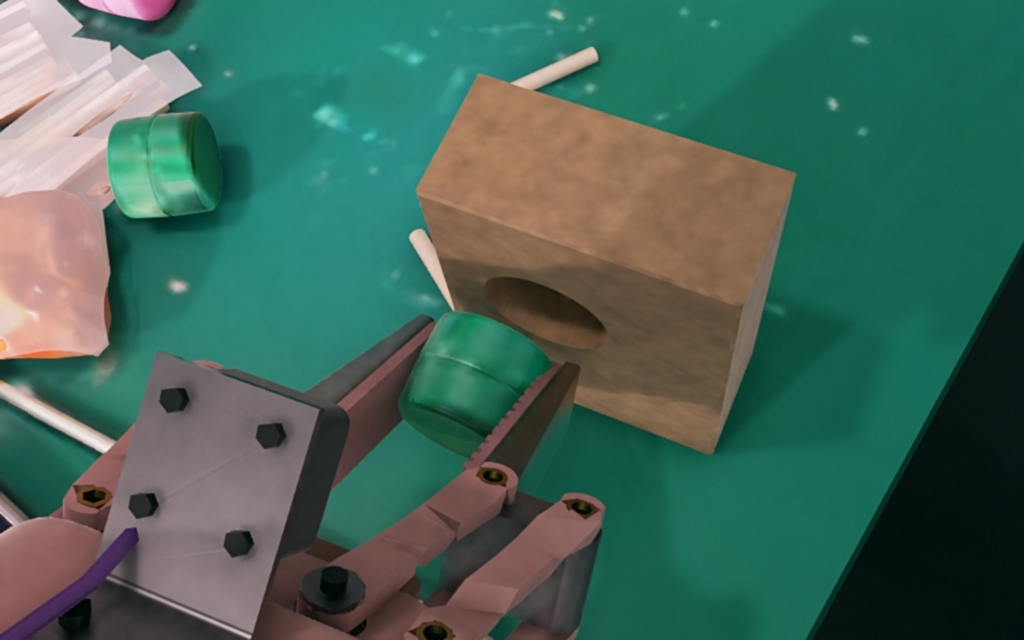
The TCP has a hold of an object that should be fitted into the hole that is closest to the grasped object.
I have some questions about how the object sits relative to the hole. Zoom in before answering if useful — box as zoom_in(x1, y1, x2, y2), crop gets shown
zoom_in(380, 220, 650, 490)
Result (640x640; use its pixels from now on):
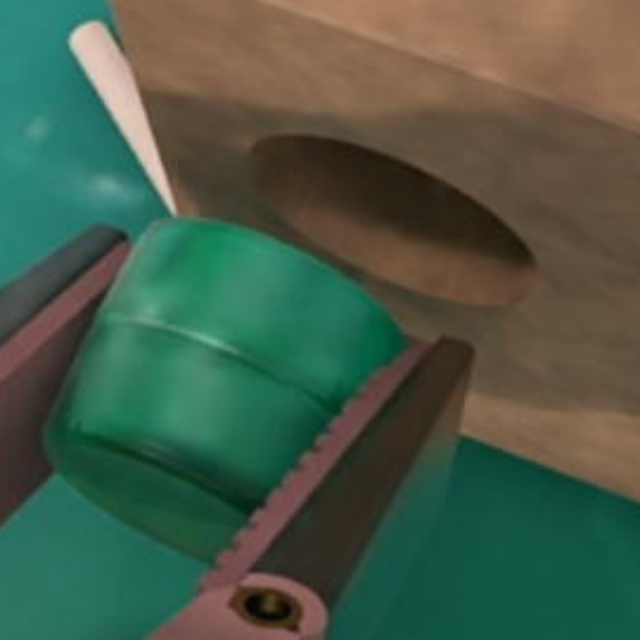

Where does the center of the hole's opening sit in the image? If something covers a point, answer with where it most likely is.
[391, 222]

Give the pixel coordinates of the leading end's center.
[280, 293]

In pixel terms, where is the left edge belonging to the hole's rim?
[246, 153]

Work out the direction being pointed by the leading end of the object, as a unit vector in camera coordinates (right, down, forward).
[0.42, -0.84, 0.35]

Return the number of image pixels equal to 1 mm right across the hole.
9.6

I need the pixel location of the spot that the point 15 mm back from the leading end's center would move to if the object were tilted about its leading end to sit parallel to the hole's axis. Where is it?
[220, 416]

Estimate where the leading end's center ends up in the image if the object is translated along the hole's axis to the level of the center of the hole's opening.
[320, 209]

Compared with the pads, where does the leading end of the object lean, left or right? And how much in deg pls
3° right

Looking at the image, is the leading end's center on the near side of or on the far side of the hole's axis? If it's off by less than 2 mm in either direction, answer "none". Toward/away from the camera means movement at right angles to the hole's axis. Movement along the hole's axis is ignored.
Far side

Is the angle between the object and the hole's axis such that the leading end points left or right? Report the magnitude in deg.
1° right
